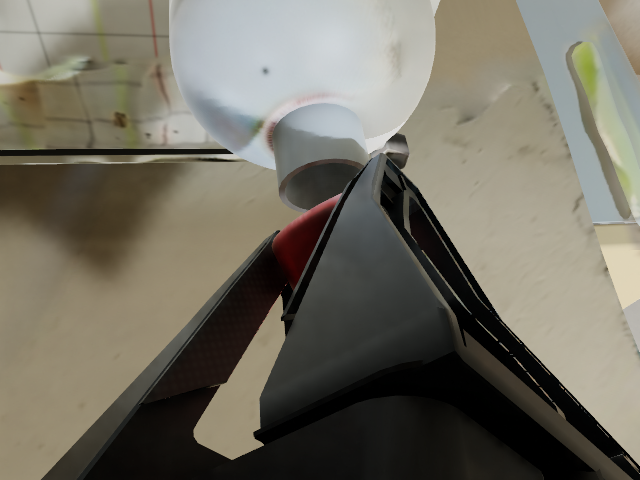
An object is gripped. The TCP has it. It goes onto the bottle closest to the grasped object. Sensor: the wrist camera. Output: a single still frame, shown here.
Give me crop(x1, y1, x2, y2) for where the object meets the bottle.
crop(180, 50, 400, 270)
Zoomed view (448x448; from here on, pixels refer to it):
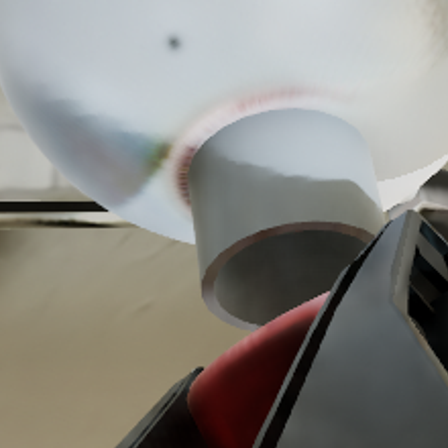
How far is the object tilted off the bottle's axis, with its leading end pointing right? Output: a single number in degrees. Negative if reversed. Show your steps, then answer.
Leading end at (301, 333)
10 mm back along its center line: (346, 416)
If it were straight, that would be at (315, 417)
The difference has a component of 31.4 px right
At about 9.81 px/mm, that's 31.4 / 9.81 = 3.2 mm
Its back end leans asin(3.2 / 10) = 19° that way, so its leading end points left
Final answer: -19
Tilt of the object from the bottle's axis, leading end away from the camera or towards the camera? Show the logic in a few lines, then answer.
If it were straight, the object would be seen about 59° from end-on
It's seen about 78° from end-on
Its back end leans 78 - 59 = 19° away from the camera, so its leading end points towards the camera
Final answer: Towards
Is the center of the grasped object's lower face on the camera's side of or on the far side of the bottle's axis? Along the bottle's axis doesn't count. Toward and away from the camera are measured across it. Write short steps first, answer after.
Leading end at (301, 333), bottle at (298, 282)
Gap along the axis ≈ 11.2 mm
Pushed straight on, it lands at (286, 246)
Its miss has a component of 36.8 px towards the camera
Scale that way ≈ 5.1 px/mm
Offset = 36.8 / 5.1 = 7.2 mm
Final answer: Camera's side
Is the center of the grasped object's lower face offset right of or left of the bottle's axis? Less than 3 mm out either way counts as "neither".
neither
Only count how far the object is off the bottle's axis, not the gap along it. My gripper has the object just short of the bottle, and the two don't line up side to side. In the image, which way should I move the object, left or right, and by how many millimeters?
Right, 0.6 mm
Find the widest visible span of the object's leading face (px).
268 px
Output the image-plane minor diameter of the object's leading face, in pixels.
54 px
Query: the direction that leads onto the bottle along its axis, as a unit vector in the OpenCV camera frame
[-0.13, -0.87, 0.48]
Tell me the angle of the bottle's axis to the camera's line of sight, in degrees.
56 degrees
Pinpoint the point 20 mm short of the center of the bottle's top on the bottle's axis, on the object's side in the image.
(324, 436)
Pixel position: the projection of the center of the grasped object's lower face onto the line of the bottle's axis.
(312, 365)
